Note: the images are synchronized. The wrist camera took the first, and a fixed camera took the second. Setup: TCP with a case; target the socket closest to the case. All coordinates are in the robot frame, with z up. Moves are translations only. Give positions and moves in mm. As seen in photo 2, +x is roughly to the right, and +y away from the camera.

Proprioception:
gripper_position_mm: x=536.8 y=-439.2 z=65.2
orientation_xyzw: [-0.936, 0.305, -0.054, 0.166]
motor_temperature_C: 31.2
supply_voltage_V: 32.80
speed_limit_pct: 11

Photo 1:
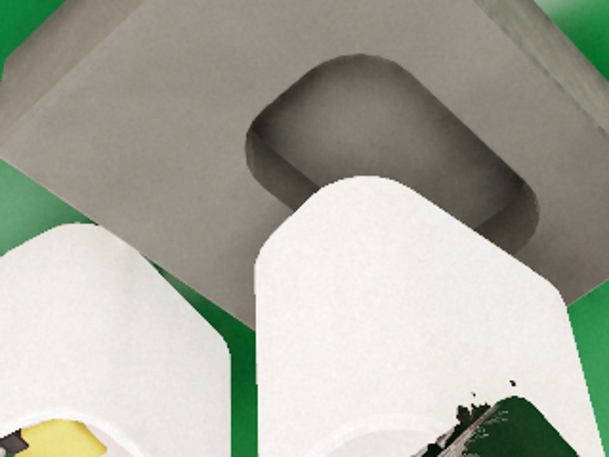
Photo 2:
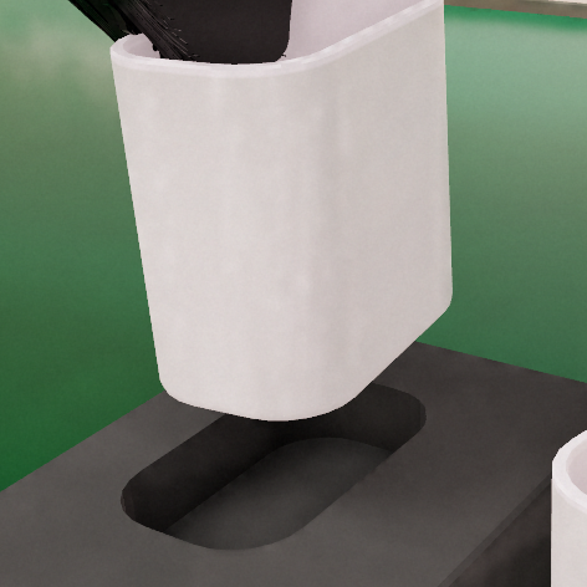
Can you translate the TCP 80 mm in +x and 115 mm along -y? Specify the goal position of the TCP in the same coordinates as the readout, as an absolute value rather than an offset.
x=616.8 y=-554.2 z=65.2
